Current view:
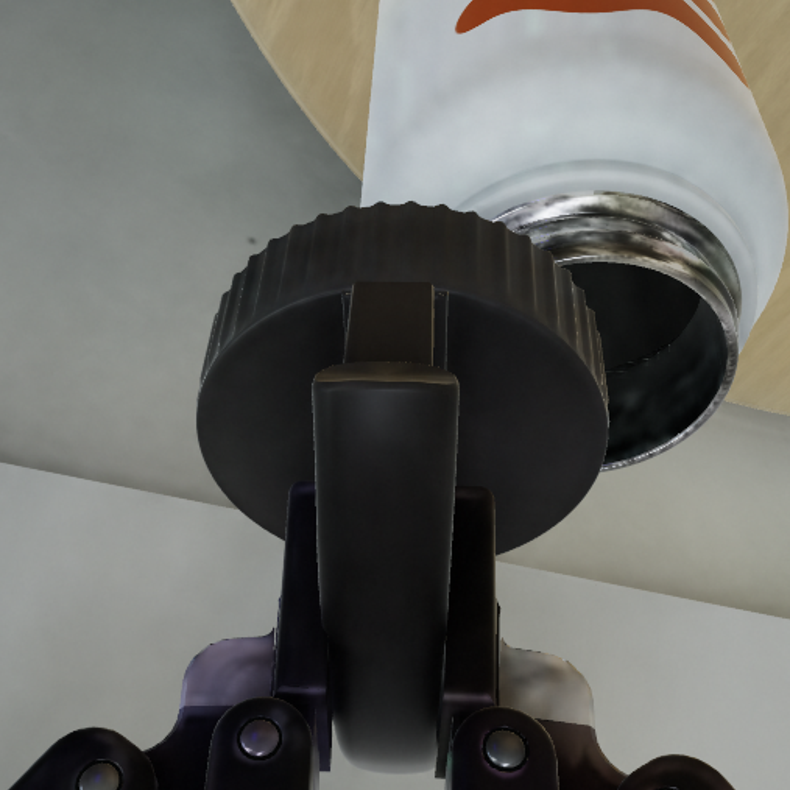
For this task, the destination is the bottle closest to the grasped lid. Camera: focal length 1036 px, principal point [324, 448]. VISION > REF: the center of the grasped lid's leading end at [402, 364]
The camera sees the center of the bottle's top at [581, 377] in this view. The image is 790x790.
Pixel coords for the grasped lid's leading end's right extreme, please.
[601, 352]

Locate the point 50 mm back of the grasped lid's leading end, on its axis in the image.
[390, 595]

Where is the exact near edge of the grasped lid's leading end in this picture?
[379, 199]

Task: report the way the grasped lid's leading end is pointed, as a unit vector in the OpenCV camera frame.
[0.08, -0.73, 0.68]

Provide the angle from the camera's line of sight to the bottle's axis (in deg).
44°

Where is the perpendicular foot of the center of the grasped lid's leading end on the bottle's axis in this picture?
[587, 419]

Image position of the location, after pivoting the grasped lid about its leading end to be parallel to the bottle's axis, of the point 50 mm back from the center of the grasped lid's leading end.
[393, 596]

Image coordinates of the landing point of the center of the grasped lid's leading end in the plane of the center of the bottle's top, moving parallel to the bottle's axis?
[403, 323]

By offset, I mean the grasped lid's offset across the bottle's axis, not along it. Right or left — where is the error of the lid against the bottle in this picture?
Left

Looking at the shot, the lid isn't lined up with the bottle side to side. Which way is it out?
Left

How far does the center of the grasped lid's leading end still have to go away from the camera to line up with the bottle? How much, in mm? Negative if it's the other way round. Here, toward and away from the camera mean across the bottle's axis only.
16

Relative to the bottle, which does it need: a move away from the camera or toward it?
away
